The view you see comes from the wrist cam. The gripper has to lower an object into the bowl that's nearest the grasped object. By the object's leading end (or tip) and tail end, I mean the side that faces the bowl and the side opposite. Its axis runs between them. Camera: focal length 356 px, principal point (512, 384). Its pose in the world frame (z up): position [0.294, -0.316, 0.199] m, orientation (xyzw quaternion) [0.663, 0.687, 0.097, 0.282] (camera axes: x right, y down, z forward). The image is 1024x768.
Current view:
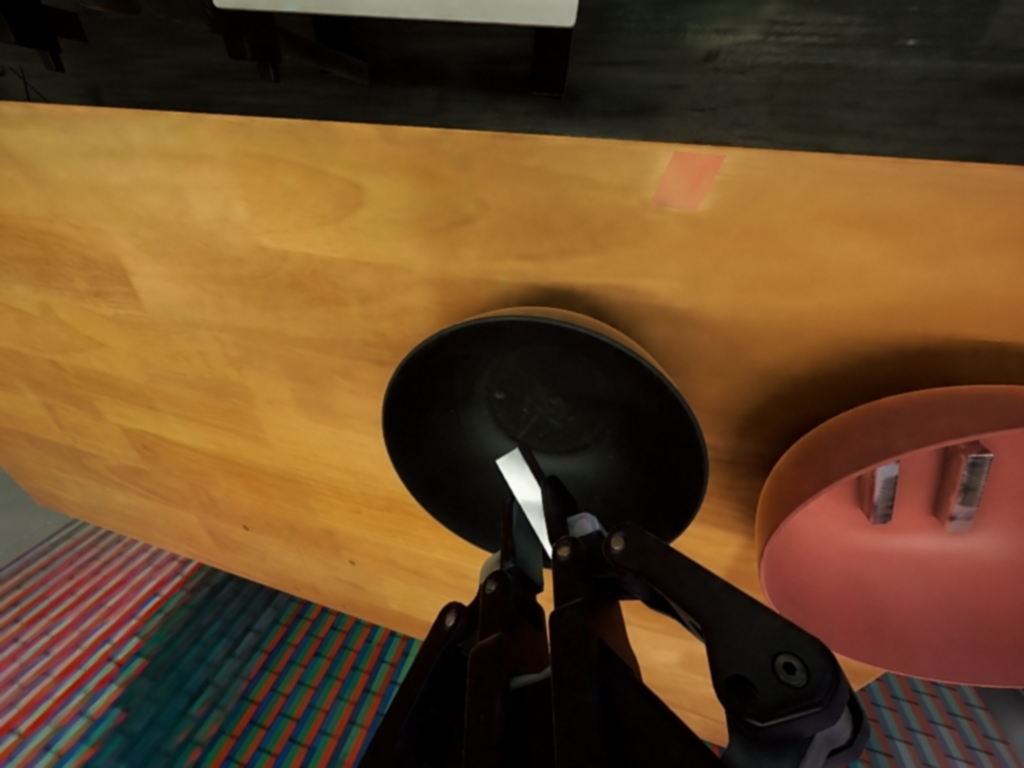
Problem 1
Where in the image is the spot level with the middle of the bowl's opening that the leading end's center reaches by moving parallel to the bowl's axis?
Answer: (549, 478)
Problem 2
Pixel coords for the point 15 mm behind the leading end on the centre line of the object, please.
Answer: (539, 509)
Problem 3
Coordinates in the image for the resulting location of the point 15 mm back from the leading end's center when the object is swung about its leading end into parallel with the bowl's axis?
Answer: (538, 524)
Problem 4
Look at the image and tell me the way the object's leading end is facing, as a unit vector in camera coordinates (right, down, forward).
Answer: [0.24, 0.01, 0.97]
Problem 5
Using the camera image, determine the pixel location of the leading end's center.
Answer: (544, 499)
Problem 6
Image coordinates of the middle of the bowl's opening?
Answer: (527, 470)
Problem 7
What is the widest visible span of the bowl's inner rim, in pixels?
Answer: 329 px
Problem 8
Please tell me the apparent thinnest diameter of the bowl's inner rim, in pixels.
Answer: 236 px
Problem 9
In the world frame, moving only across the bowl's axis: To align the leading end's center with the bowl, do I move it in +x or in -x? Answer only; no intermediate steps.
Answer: -x
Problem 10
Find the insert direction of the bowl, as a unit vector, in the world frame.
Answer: [0.00, 0.00, -1.00]
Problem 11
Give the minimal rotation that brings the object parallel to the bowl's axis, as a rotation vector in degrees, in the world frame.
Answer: [0, 31, 0]
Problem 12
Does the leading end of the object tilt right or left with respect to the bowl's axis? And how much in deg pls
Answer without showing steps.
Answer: Right, 6 degrees
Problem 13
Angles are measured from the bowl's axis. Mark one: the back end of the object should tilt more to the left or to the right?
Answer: right
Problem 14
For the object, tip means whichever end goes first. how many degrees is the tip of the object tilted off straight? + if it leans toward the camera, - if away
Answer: -31°
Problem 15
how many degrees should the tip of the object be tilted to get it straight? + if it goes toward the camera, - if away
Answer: +31°
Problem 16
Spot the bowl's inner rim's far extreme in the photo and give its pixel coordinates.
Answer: (505, 557)
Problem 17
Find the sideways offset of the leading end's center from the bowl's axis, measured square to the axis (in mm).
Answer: 12.2 mm
